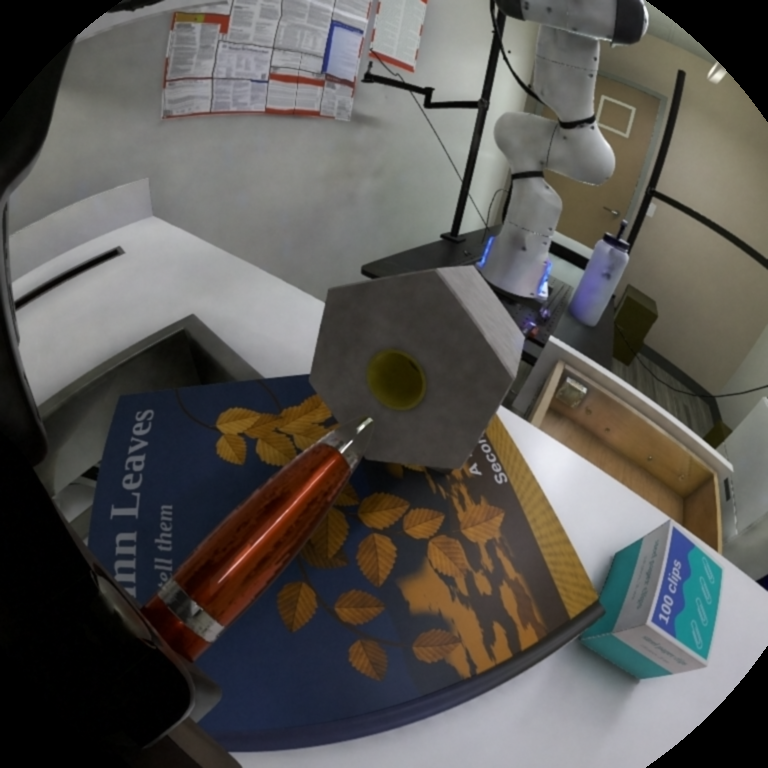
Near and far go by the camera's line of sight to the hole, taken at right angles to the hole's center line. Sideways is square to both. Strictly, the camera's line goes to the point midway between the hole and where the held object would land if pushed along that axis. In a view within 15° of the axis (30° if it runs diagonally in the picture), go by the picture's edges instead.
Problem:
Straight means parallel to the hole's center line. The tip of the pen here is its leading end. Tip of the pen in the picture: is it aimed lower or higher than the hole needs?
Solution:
higher

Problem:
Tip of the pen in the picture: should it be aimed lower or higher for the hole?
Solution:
lower

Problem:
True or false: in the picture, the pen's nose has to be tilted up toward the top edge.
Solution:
False

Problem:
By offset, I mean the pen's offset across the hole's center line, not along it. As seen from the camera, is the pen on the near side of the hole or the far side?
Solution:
far

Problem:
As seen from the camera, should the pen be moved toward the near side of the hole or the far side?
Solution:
near

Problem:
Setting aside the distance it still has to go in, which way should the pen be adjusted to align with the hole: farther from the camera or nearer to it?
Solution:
Nearer

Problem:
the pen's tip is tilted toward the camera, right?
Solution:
yes

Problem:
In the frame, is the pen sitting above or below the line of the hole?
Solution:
Below
